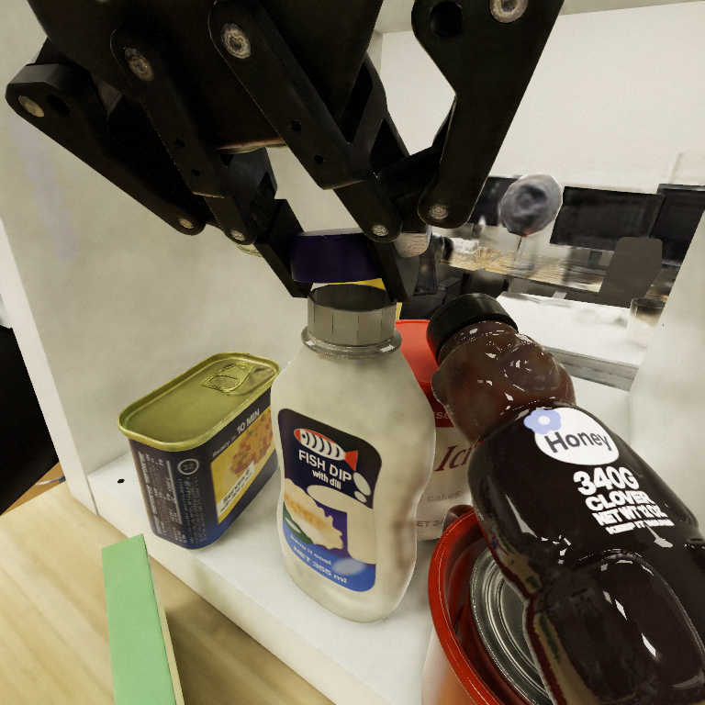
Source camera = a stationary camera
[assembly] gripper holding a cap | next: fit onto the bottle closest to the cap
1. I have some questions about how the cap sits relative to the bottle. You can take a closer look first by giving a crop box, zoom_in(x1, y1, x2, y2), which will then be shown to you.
zoom_in(270, 160, 480, 370)
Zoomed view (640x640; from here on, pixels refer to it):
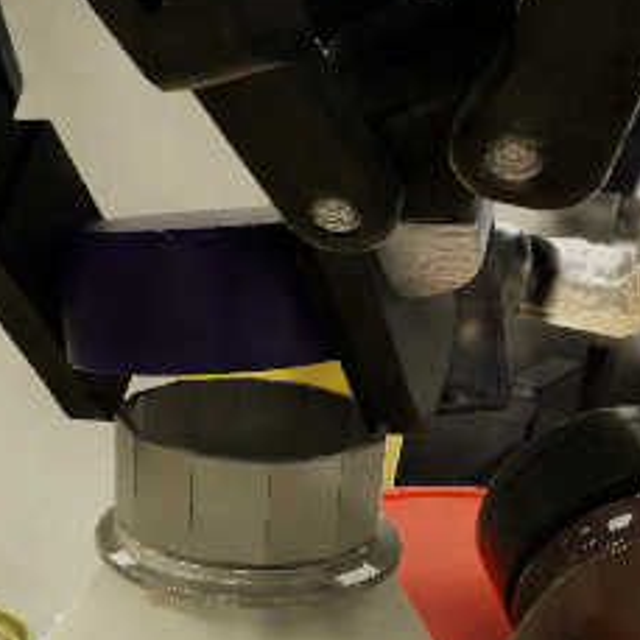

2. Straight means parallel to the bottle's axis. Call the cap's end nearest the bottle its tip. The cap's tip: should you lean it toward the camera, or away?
away

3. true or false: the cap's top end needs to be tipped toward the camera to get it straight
true

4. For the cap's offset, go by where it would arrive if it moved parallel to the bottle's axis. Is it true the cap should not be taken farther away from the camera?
Yes

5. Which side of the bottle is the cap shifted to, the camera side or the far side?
The far side, 7 mm.

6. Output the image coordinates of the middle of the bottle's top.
(255, 415)

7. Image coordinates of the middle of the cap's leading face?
(224, 351)

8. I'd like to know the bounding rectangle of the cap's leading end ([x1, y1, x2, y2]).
[67, 327, 380, 380]

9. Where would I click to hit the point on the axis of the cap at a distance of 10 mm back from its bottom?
(220, 272)

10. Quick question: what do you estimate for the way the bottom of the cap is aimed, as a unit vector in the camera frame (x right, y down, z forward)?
[0.05, 0.94, 0.34]

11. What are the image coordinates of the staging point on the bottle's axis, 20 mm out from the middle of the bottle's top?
(264, 256)

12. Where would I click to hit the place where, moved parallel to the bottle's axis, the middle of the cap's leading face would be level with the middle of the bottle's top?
(222, 396)

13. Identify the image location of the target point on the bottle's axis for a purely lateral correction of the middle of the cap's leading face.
(257, 368)
